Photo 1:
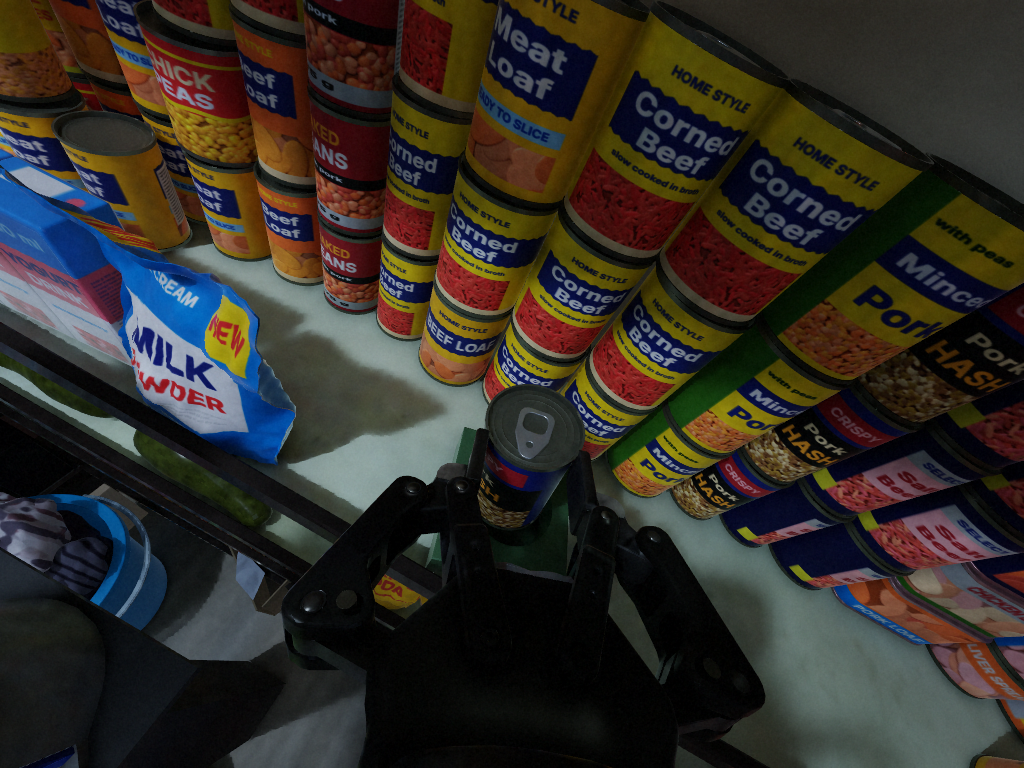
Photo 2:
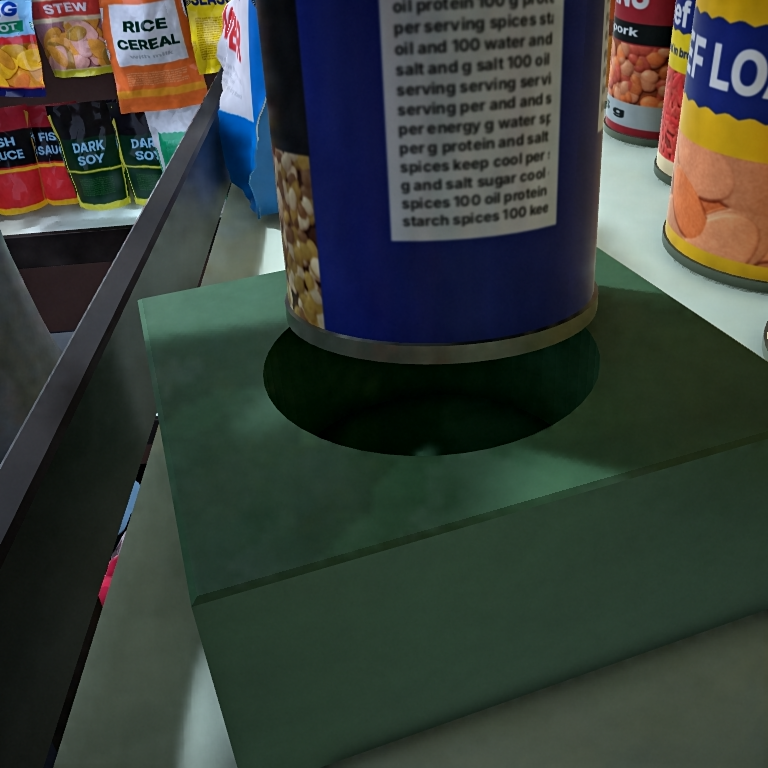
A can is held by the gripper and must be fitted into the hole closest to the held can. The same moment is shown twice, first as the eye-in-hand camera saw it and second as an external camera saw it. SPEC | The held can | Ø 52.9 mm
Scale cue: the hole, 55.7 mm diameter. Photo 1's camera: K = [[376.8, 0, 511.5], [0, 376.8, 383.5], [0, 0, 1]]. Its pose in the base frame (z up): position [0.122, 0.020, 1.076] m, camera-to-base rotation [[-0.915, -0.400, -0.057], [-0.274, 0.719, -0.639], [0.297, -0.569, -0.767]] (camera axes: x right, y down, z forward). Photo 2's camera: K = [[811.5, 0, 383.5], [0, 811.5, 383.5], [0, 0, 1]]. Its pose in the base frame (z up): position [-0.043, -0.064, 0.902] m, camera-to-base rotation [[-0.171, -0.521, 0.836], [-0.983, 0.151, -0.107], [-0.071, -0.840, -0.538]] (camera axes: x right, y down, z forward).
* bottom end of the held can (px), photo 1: (507, 491)
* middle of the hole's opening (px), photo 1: (514, 503)
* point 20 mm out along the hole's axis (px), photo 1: (523, 493)
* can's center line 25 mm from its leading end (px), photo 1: (514, 474)
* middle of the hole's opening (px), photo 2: (428, 353)
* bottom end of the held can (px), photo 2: (439, 302)
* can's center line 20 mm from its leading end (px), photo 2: (436, 186)
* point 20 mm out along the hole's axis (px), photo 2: (423, 242)
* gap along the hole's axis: 5 mm
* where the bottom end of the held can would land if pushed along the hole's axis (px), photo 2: (440, 328)
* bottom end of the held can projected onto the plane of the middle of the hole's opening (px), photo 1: (505, 493)
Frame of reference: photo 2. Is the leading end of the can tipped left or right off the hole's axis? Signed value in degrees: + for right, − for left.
-1
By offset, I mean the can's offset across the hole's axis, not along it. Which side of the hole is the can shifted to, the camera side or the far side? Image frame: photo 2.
The far side, 8 mm.
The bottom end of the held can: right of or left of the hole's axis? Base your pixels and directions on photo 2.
right
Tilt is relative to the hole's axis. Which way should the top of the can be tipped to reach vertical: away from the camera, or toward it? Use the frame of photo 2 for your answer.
toward
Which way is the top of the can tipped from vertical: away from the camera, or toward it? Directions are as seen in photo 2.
away
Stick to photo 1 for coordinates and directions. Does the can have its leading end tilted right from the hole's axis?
yes
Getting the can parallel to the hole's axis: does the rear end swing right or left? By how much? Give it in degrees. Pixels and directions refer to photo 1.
6° right
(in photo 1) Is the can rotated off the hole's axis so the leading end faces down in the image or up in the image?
down
